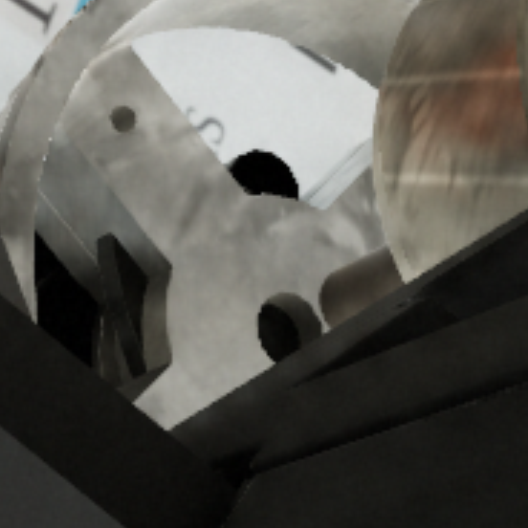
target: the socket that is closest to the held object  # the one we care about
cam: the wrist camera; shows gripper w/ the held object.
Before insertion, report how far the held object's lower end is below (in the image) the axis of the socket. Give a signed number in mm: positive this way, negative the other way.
-0.1

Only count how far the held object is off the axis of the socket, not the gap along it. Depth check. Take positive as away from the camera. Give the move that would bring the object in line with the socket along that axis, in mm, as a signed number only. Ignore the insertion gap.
-3.7

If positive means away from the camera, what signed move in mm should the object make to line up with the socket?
-3.7 mm

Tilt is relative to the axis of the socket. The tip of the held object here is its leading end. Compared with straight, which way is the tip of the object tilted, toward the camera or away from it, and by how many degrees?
Away from the camera, 6.6°

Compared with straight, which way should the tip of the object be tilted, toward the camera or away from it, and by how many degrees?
Toward the camera, 6.6°

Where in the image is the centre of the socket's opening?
(290, 331)

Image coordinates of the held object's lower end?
(352, 303)

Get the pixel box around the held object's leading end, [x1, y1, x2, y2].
[319, 267, 384, 340]

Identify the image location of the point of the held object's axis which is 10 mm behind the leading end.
(402, 278)

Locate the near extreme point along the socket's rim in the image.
(261, 344)

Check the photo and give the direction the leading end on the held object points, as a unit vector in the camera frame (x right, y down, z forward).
[-0.57, 0.34, 0.75]

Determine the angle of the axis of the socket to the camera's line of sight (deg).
38.1°

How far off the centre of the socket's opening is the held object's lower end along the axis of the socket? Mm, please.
6.5 mm

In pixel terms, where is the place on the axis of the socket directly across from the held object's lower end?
(326, 315)

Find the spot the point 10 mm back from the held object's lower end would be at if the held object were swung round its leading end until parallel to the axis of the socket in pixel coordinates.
(411, 277)

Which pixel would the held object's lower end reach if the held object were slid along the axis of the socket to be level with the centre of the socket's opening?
(315, 319)
